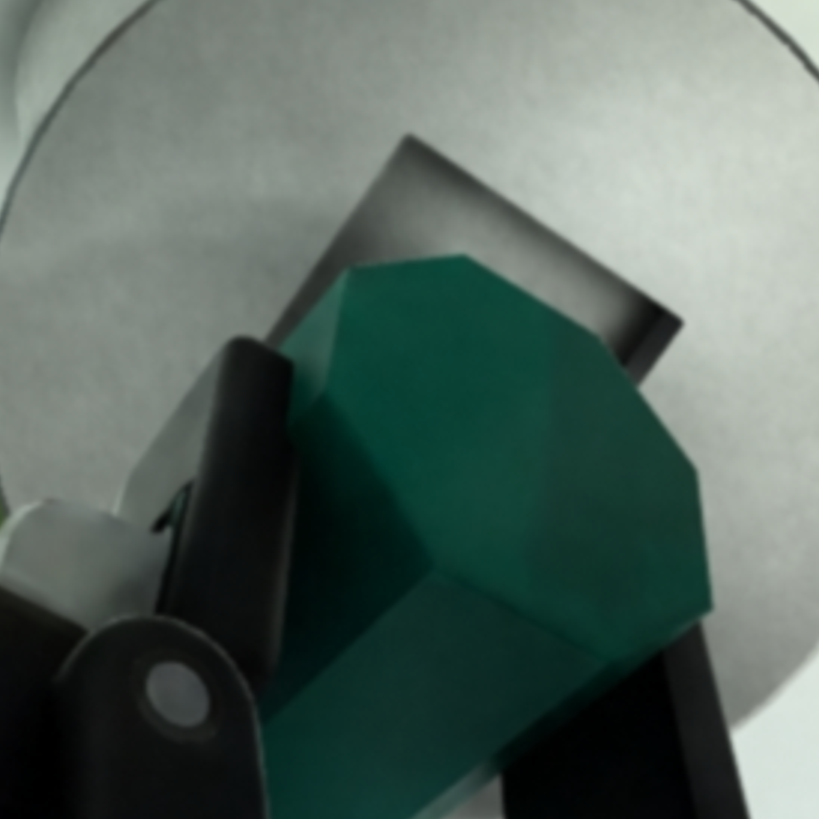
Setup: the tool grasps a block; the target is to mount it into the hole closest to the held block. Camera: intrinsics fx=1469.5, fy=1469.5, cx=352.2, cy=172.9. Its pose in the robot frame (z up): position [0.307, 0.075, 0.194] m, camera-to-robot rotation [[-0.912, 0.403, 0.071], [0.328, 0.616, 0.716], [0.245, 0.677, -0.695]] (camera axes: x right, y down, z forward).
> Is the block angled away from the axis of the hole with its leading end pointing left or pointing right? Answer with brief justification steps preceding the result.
Leading end at (412, 417)
30 mm back along its center line: (383, 661)
If it were straight, that would be at (412, 510)
The difference has a component of 28.9 px left
At about 12.12 px/mm, that's 28.9 / 12.12 = 2.4 mm
Its back end leans asin(2.4 / 30) = 5° that way, so its leading end points right
Final answer: Right

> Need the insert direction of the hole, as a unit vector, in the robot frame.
[0.00, 0.67, -0.74]

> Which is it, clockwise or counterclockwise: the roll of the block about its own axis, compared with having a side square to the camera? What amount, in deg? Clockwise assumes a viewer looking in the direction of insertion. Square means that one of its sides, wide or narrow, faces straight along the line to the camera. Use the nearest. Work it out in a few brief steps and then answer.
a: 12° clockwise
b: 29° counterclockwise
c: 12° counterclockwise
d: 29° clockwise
Across its leading end, its midline runs from (334, 373) to (487, 460)
Square to the camera, that would run from (320, 405) to (504, 429)
So it's rolled about 29° clockwise
Final answer: d

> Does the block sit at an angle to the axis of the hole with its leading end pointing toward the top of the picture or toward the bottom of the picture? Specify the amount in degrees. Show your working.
Leading end at (412, 417)
30 mm back along its center line: (383, 661)
If it were straight, that would be at (412, 510)
The difference has a component of 167.6 px toward the bottom of the picture
At about 11.78 px/mm, that's 167.6 / 11.78 = 14.2 mm
Its back end leans asin(14.2 / 30) = 28° that way, so its leading end points toward the top of the picture
Final answer: Up, 28°

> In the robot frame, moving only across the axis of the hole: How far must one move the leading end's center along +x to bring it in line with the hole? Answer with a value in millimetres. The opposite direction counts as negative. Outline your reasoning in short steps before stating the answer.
Move right ≈ 3.6 mm, along [-0.91, 0.30, 0.27]
Move toward the bottom of the picture ≈ 0.4 mm, along [0.41, 0.67, 0.62]
x: 3.6 × -0.91 + 0.4 × 0.41 = -3.1 mm
Final answer: -3.1

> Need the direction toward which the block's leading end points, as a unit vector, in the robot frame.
[-0.27, 0.29, -0.92]

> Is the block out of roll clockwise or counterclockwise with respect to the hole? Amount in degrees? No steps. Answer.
Clockwise, 1°

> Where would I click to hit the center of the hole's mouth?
(443, 373)

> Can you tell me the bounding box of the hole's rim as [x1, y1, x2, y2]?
[205, 131, 686, 610]

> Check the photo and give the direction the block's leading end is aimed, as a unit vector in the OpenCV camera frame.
[0.11, -0.55, 0.83]

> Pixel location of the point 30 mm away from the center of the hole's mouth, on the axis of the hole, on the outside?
(450, 443)

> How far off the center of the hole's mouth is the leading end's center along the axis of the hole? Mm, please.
Can't tell exactly from nearly end-on: probably 20 to 38 mm. A look from the side would help.

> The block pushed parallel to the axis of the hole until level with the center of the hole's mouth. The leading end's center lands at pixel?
(412, 370)

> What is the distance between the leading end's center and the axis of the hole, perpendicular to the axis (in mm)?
3.7 mm
